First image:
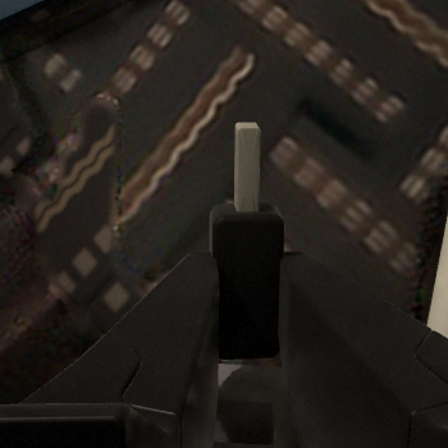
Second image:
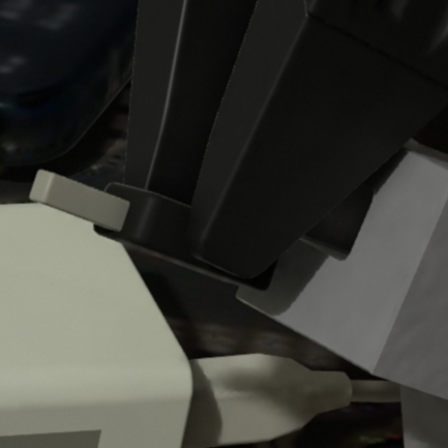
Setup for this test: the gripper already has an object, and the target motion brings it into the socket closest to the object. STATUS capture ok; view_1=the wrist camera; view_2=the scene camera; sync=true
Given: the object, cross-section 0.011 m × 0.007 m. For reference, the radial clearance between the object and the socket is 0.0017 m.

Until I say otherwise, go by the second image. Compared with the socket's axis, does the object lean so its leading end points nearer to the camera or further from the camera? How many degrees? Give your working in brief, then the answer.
If it were straight, the object would be seen about 51° from end-on
It's seen about 51° from end-on
Its rear end leans 51 - 51 = 0°
Final answer: 0°
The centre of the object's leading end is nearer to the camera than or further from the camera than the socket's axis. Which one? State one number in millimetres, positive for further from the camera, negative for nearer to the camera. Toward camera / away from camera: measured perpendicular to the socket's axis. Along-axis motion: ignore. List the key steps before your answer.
The second image: leading end at (256, 263), socket at (330, 211)
The first image: leading end at (244, 350), socket at (227, 420)
Let g be the gap along the axis, d the offset away from the second image's camera, and s the offset downward in the second image
s ≈ 9.6 mm
In the second image it looks 6.6 mm out along the axis: 0.77 g + 0.63 d - 0.01 s = 6.6
In the first image it looks 2.5 mm across the axis (right is positive): 1.0 d - 0.05 s = 2.5
Solving: g = 6.3 mm, d = 3.0 mm
Final answer: +3.0
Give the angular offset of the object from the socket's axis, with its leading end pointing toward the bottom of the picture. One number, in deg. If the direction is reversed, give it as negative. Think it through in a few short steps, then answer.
Leading end at (256, 263)
30 mm back along its center line: (83, 197)
If it were straight, that would be at (80, 201)
The difference has a component of 4.3 px toward the top of the picture
At about 7.97 px/mm, that's 4.3 / 7.97 = 0.5 mm
Its rear end leans asin(0.5 / 30) = 1° that way, so its leading end points toward the bottom of the picture
Final answer: +1
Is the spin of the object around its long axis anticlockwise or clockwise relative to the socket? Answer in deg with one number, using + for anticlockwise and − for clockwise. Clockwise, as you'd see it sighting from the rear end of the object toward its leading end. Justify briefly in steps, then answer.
Across its leading end, its midline runs from (248, 288) to (265, 237)
Matched to the socket, that would run from (245, 287) to (267, 238)
So it's rolled about 8° anticlockwise
Final answer: +8
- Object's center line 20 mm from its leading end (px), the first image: (246, 233)
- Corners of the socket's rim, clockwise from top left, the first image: (183, 397), (275, 402), (276, 445), (175, 439)
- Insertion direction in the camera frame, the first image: [-0.01, 0.98, 0.21]
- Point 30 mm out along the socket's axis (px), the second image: (157, 147)
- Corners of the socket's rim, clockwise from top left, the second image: (314, 159), (377, 190), (345, 264), (284, 231)
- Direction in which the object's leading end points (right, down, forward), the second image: [0.69, 0.30, 0.66]
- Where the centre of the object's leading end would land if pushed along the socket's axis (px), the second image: (291, 275)
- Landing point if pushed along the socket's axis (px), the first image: (243, 384)
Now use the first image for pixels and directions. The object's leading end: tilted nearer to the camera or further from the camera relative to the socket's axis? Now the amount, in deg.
1° further
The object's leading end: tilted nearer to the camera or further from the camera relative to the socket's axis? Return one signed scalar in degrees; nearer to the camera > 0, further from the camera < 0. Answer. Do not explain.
-1
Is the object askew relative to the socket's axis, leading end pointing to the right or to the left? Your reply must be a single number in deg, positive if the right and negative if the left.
0
